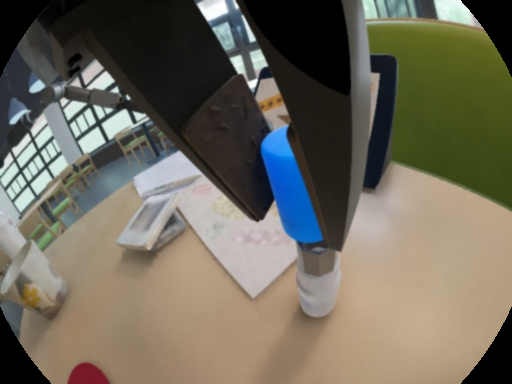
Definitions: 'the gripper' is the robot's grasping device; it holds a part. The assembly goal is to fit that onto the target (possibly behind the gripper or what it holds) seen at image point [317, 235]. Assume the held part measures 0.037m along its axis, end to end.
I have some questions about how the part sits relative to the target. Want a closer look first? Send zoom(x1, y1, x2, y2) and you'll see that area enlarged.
zoom(260, 170, 370, 280)
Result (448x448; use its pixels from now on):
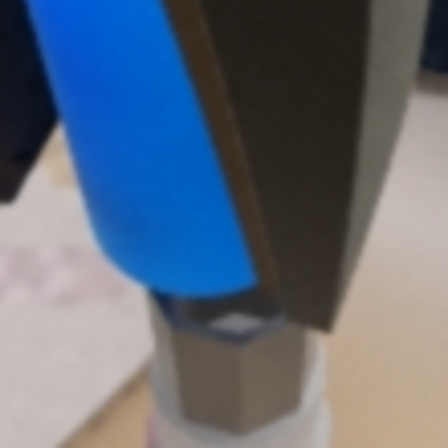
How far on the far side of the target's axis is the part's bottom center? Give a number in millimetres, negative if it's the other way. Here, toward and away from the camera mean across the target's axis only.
5.4
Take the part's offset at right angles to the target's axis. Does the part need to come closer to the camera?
Yes.
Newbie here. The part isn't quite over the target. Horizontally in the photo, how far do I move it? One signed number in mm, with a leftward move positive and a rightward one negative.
-2.6 mm
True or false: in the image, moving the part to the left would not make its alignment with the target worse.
False
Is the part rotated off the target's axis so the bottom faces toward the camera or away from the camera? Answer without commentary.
away
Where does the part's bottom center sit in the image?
(204, 198)
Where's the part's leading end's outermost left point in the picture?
(89, 208)
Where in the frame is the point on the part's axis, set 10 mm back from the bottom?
(197, 130)
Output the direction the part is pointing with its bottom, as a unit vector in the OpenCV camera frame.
[0.26, 0.73, 0.63]
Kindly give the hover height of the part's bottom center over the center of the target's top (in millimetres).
5.0 mm
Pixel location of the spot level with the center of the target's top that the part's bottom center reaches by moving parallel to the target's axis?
(207, 230)
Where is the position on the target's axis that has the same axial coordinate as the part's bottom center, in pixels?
(233, 236)
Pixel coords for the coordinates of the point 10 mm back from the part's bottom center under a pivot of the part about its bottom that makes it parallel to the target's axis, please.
(197, 124)
